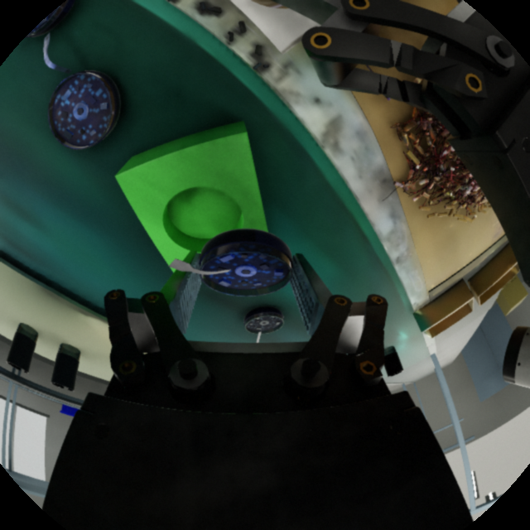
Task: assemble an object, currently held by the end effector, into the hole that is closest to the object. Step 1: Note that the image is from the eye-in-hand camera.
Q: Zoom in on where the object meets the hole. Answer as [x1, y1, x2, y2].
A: [150, 140, 380, 370]
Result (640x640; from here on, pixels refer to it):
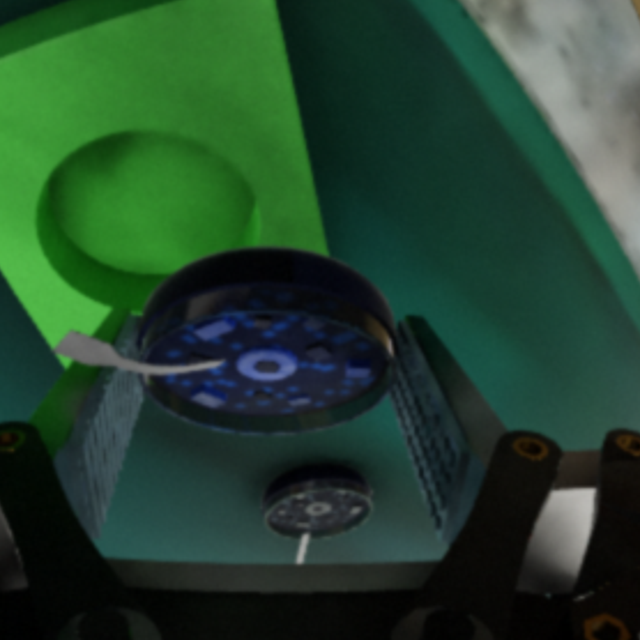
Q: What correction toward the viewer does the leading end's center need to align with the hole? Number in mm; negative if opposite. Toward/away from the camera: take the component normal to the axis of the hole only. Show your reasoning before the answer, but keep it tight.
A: Leading end at [267, 315], hole at [146, 231]
Gap along the axis ≈ 32.3 mm
Pushed straight in, it lands at [259, 240]
Its miss has a component of 9.5 px away from the viewer
Scale that way ≈ 2.68 px/mm
Offset = 9.5 / 2.68 = 3.5 mm
So: 3.5
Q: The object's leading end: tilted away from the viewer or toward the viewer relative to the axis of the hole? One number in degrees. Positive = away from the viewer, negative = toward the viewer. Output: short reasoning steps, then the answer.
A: If it were straight, the object would be seen about 45° from end-on
It's seen about 56° from end-on
Its back end leans 56 - 45 = 11° away from the viewer, so its leading end points toward the viewer
So: -11
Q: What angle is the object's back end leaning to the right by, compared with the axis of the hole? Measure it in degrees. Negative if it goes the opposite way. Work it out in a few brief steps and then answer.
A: Leading end at [267, 315]
30 mm back along its center line: [266, 419]
If it were straight, that would be at [277, 406]
The difference has a component of 9.2 px to the left
At about 4.22 px/mm, that's 9.2 / 4.22 = 2.2 mm
Its back end leans asin(2.2 / 30) = 4° that way, so its leading end points to the right
So: -4
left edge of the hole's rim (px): [36, 233]
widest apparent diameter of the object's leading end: 227 px
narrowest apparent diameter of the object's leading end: 130 px
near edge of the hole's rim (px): [142, 129]
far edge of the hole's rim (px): [153, 313]
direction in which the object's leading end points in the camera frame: [-0.03, -0.85, 0.52]
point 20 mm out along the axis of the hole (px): [141, 275]
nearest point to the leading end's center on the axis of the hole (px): [138, 306]
